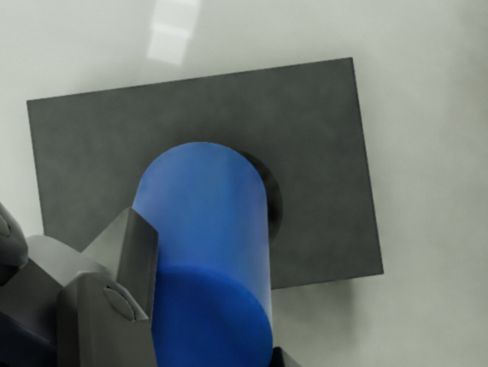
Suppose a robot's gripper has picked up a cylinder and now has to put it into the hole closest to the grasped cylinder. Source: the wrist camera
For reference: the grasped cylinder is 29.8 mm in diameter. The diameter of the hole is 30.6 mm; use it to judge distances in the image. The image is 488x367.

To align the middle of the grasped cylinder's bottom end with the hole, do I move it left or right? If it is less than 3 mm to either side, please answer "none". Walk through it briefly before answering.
Bottom at (201, 202), hole at (221, 208)
Gap along the axis ≈ 17.2 mm
Pushed straight in, it lands at (200, 208)
Its miss has a component of 20.5 px left
Scale that way ≈ 4.03 px/mm
Offset = 20.5 / 4.03 = 5.1 mm
Answer: Right
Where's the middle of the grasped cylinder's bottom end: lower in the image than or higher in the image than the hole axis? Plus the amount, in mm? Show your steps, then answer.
Bottom at (201, 202), hole at (221, 208)
Gap along the axis ≈ 17.2 mm
Pushed straight in, it lands at (200, 208)
Its miss has a component of 0.1 px down in the image
Scale that way ≈ 4.03 px/mm
Offset = 0.1 / 4.03 = 0.0 mm
Answer: 0.0 mm
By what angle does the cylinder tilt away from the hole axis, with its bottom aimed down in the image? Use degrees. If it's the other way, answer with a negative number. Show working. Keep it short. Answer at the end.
Bottom at (201, 202)
50 mm back along its center line: (189, 313)
If it were straight, that would be at (205, 180)
The difference has a component of 132.1 px down in the image
At about 5.78 px/mm, that's 132.1 / 5.78 = 22.9 mm
Its upper end leans asin(22.9 / 50) = 27° that way, so its bottom points up in the image
Answer: -27
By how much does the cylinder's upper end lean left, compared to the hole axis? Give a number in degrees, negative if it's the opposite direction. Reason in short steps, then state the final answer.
Bottom at (201, 202)
50 mm back along its center line: (189, 313)
If it were straight, that would be at (205, 180)
The difference has a component of 15.5 px left
At about 5.78 px/mm, that's 15.5 / 5.78 = 2.7 mm
Its upper end leans asin(2.7 / 50) = 3° that way, so its bottom points right
Answer: 3
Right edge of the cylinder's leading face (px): (266, 204)
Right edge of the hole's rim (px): (283, 208)
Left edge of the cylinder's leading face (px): (136, 201)
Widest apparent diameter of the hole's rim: 124 px
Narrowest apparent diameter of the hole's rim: 121 px
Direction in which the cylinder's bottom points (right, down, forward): [0.03, -0.43, 0.90]
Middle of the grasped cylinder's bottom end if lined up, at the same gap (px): (223, 202)
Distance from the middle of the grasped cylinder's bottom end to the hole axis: 5.1 mm
